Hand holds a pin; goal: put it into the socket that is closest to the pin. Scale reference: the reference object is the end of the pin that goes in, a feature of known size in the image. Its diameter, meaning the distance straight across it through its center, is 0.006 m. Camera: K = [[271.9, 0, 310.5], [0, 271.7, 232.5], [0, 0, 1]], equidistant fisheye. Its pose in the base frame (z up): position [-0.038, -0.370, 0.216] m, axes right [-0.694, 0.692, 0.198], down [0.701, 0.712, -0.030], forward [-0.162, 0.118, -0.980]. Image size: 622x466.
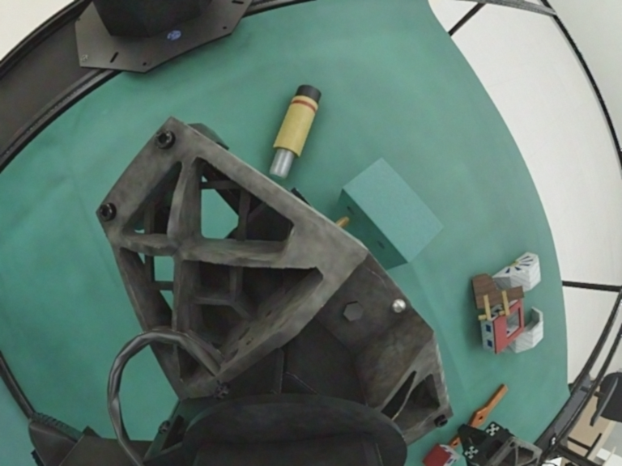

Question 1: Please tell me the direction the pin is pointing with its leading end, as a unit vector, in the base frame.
[-0.97, 0.05, 0.24]

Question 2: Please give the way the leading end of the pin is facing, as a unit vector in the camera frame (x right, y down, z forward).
[0.76, -0.65, -0.07]

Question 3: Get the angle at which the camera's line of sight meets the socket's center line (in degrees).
71°

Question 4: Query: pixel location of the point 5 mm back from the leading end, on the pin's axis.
(342,223)

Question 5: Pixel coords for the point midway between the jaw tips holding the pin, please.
(300,257)

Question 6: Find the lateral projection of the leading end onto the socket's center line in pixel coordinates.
(345,214)

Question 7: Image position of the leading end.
(348,218)

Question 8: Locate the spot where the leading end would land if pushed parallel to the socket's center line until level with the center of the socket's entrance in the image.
(353,213)

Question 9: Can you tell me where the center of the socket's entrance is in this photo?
(350,210)

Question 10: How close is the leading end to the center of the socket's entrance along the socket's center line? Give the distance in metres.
0.0049 m

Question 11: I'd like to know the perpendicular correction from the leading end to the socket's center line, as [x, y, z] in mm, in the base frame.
[-0.3, -2.8, -0.3]

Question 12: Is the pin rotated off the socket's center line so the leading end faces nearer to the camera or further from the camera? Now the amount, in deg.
Hard to tell from this view: probably between 26° nearer and 2° further. I'd look again from closer, or from another side.
